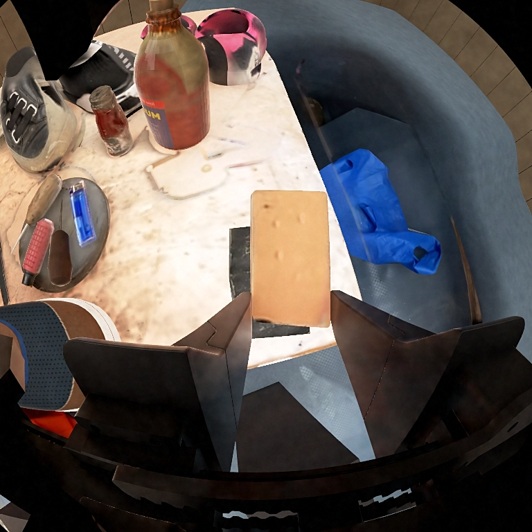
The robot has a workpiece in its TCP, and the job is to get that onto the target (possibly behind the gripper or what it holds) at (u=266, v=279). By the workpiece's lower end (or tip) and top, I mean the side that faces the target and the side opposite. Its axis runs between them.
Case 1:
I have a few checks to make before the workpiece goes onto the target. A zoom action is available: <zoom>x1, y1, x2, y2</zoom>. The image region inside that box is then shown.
<zoom>70, 130, 350, 410</zoom>
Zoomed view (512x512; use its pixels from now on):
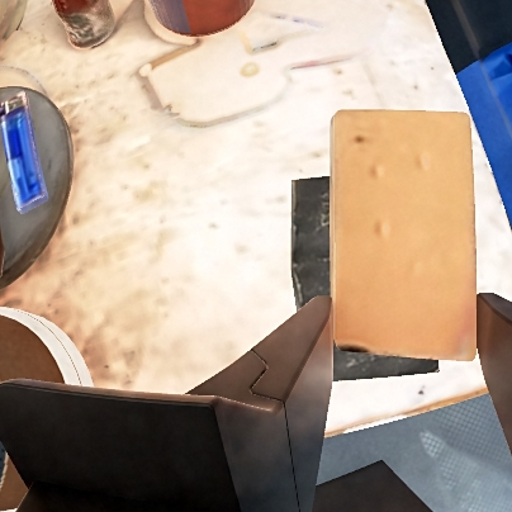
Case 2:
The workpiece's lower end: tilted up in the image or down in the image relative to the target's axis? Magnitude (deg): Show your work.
Lower end at [395, 228]
10 mm back along its center line: [401, 223]
If it were straight, that would be at [404, 217]
The difference has a component of 6.5 px down in the image
At about 3.97 px/mm, that's 6.5 / 3.97 = 1.6 mm
Its top leans asin(1.6 / 10) = 9° that way, so its lower end points up in the image
Final answer: up, 9°
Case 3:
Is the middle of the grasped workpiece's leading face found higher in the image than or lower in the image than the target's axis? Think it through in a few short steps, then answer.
Lower end at [395, 228], target at [360, 272]
Gap along the axis ≈ 114.0 mm
Pushed straight on, it lands at [345, 292]
Its miss has a component of 19.9 px down in the image
Scale that way ≈ 1.97 px/mm
Offset = 19.9 / 1.97 = 10.1 mm
Final answer: lower
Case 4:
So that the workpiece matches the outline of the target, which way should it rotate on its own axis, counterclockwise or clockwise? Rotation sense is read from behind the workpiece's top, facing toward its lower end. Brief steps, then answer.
Across its lower end, its midline runs from [392, 116] to [397, 347]
Matched to the target, that would run from [382, 116] to [408, 347]
So it's rolled about 5° clockwise
Final answer: counterclockwise
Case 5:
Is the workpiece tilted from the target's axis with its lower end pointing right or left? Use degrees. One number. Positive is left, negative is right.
-4
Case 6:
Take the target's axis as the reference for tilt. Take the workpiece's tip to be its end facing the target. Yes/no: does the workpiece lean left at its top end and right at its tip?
yes
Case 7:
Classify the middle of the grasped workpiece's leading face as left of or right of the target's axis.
left
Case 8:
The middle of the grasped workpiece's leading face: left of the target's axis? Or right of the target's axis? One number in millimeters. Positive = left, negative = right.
7.4
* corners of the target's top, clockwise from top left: [282, 176], [410, 168], [441, 371], [303, 389]
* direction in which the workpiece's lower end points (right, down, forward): [-0.07, 0.08, 0.99]
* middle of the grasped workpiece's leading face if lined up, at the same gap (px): [421, 194]
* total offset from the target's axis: 12.5 mm
